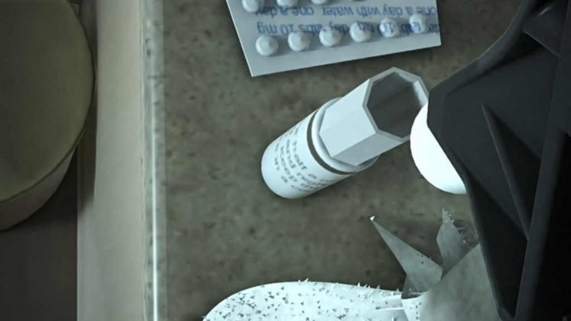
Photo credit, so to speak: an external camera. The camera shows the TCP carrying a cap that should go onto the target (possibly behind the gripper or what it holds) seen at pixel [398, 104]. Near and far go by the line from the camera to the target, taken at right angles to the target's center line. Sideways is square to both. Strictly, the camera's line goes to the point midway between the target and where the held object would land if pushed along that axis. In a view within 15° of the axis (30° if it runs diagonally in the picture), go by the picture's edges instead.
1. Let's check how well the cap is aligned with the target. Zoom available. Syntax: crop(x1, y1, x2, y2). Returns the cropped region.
crop(251, 0, 571, 320)
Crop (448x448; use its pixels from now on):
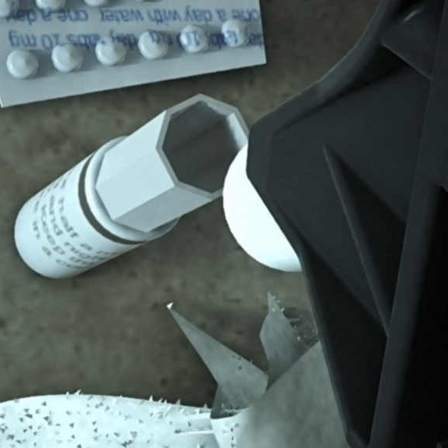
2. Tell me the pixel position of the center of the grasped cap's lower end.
(284, 202)
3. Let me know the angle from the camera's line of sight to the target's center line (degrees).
27°
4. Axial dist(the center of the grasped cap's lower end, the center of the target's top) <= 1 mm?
No
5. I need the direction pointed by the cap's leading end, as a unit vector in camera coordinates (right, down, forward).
[-0.28, 0.15, 0.95]
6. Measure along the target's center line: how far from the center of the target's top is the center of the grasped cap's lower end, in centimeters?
2.03 cm
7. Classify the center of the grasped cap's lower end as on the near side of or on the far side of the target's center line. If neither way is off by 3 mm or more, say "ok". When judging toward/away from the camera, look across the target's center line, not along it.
ok
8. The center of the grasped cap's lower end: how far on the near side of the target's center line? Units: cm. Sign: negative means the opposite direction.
-0.01
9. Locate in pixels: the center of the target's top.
(206, 146)
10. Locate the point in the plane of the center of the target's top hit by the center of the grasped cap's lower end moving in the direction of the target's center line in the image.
(244, 219)
